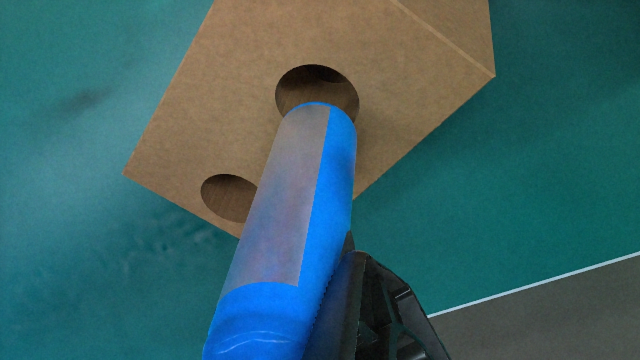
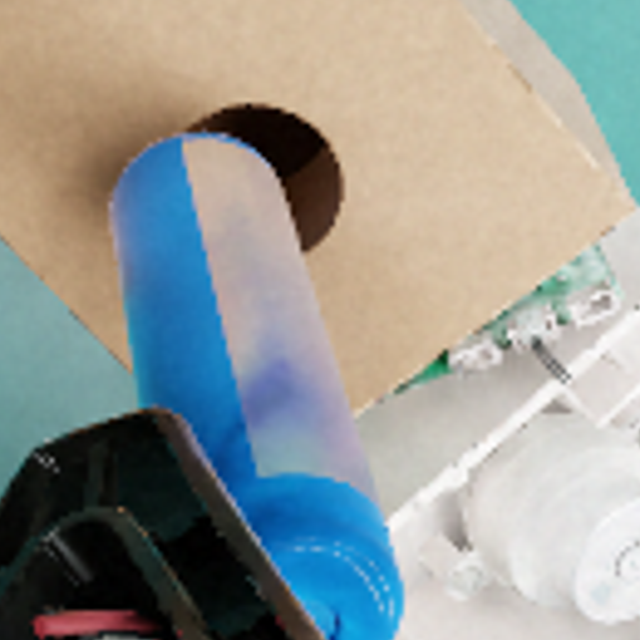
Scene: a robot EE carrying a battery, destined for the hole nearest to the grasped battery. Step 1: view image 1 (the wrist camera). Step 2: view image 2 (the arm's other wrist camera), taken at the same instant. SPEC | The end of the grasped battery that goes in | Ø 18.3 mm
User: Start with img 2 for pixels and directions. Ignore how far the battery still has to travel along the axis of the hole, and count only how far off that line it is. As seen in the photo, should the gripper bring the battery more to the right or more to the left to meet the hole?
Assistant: It should bring it more to the right.
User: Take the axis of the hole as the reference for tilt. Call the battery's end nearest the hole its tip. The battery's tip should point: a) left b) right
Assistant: b
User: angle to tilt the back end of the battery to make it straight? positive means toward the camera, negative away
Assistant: +7°
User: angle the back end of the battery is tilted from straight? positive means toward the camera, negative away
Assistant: -7°
